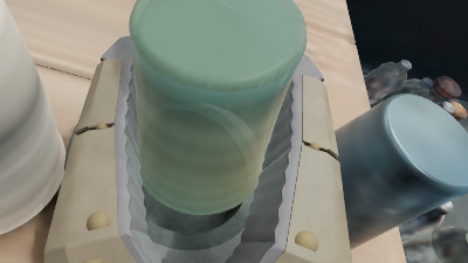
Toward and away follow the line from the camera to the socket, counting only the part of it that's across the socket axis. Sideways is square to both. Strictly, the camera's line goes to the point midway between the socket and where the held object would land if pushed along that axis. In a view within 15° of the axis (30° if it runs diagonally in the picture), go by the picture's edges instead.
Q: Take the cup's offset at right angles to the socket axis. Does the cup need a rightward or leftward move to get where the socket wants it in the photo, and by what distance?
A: Leftward, 2 mm

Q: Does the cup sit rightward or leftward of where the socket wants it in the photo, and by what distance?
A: Rightward, 2 mm

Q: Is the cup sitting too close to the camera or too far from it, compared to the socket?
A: Too far

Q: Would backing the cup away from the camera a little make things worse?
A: Yes

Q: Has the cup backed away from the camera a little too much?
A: Yes

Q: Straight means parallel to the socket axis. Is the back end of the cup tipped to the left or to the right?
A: left
